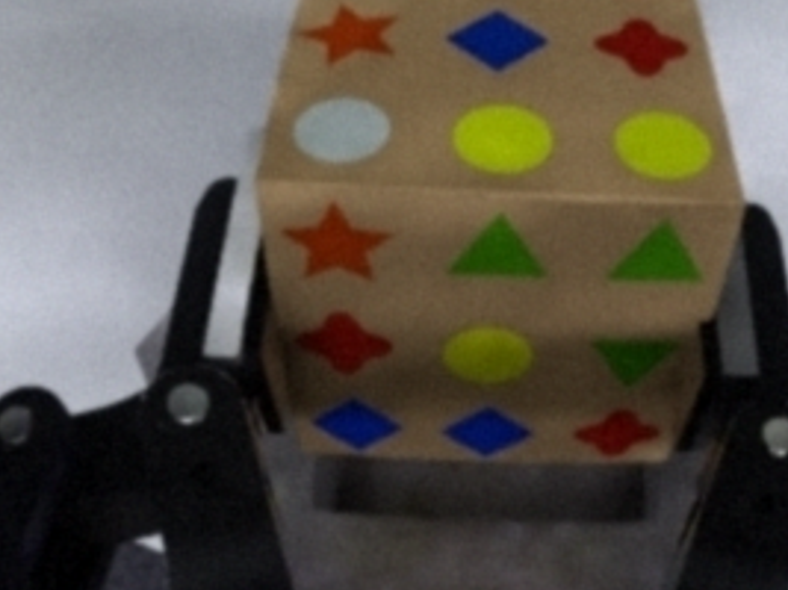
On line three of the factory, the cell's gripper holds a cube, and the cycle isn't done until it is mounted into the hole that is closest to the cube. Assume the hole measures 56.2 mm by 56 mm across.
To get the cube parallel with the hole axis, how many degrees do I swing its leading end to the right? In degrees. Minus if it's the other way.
1
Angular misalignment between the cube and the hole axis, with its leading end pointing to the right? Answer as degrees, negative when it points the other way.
-1
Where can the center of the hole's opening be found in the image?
(492, 365)
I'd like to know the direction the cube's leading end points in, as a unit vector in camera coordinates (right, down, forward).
[-0.05, 0.73, 0.69]
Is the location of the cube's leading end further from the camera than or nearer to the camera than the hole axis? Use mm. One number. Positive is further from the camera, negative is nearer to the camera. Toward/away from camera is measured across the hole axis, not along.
1
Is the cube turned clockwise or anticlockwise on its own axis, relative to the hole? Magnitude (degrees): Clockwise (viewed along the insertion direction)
Anticlockwise, 1°
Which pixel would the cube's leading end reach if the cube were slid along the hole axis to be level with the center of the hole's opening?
(489, 362)
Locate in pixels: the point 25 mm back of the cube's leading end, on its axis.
(491, 210)
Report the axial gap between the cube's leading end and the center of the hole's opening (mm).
13 mm
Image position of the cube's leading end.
(489, 320)
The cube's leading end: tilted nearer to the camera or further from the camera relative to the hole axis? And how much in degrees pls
Nearer, 7°
